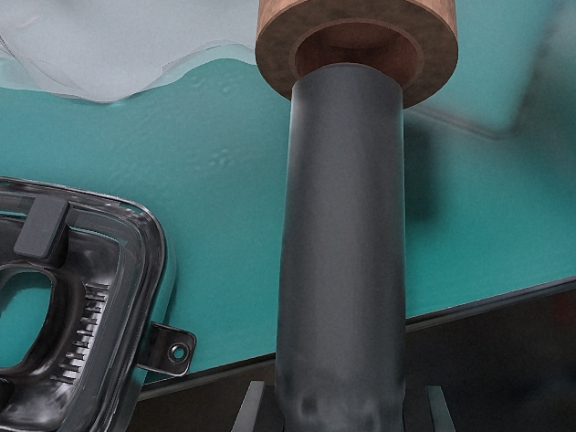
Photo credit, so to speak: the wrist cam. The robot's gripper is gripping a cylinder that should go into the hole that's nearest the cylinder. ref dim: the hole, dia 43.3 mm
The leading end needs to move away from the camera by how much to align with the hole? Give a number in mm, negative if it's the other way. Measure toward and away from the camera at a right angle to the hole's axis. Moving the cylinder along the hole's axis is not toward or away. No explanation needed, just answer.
0

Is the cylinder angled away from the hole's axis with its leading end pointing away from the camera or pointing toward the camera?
Toward

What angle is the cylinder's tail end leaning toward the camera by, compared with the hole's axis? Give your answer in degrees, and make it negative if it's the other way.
-8

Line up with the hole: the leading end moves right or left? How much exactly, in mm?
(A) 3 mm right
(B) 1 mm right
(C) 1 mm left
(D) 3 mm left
A

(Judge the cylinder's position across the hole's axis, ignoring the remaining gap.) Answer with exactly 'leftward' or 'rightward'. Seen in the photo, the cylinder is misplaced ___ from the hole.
leftward

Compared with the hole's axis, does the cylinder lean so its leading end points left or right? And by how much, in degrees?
Right, 1 deg
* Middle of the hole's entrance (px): [356, 64]
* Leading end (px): [347, 81]
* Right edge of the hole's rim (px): [418, 65]
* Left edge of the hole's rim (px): [294, 64]
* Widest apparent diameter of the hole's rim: 124 px
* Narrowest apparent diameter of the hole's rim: 76 px
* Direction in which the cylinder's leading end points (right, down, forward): [0.03, -0.97, 0.24]
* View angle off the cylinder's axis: 63 deg
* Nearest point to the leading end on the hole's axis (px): [356, 82]
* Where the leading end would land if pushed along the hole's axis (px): [348, 63]
